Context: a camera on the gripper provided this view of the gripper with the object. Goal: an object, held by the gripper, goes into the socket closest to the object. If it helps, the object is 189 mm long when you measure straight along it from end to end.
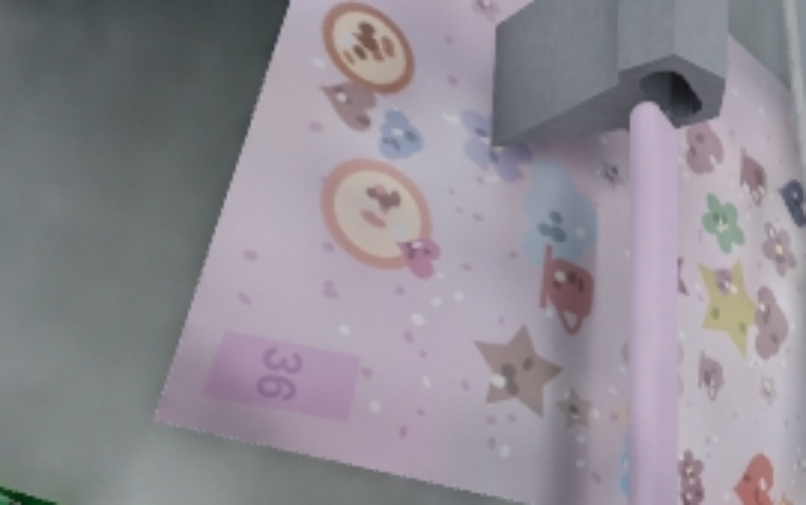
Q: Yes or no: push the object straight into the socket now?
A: No. Shift the object 4 mm right and 3 mm away from the camera. Then slide it straight in.

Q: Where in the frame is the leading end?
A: [654, 116]

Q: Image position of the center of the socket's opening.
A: [671, 95]

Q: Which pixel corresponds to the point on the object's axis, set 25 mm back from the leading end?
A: [653, 209]

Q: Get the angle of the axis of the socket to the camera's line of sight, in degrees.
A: 55

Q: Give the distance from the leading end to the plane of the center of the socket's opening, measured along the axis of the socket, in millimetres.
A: 8

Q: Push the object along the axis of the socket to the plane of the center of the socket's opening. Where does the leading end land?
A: [655, 87]

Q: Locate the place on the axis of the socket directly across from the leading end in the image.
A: [671, 123]

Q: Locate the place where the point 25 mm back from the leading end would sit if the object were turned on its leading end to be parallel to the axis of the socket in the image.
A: [653, 211]
